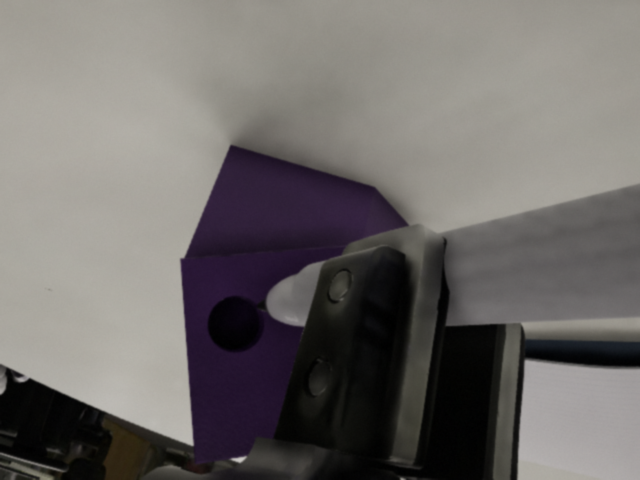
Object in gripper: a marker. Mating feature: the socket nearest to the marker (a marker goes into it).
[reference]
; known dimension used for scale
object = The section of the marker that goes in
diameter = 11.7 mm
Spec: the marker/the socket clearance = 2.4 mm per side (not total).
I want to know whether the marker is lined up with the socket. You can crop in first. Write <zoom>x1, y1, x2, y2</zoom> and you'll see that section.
<zoom>180, 250, 340, 410</zoom>
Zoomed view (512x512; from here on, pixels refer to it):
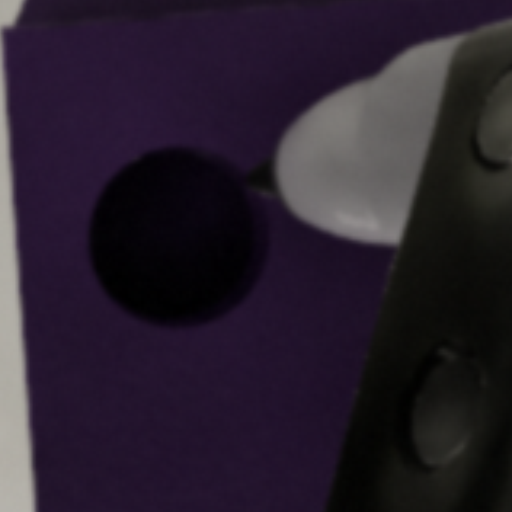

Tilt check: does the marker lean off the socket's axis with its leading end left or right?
Left

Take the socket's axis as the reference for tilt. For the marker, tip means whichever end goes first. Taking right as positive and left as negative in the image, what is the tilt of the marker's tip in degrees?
-23.8°

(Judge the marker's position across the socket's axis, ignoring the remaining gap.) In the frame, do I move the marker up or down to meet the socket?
down

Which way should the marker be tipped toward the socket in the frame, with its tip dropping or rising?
rising

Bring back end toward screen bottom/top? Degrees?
Toward screen bottom, 3.3°
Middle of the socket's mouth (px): (180, 236)
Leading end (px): (261, 178)
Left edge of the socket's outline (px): (88, 236)
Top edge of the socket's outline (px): (181, 146)
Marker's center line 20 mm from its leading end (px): (392, 159)
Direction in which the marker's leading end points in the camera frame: [-0.58, 0.16, 0.80]
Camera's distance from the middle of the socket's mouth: 17.1 cm
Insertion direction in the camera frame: [-0.20, 0.13, 0.97]
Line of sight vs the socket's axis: 3.7 degrees
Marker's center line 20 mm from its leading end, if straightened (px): (290, 173)
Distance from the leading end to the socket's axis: 7.9 mm
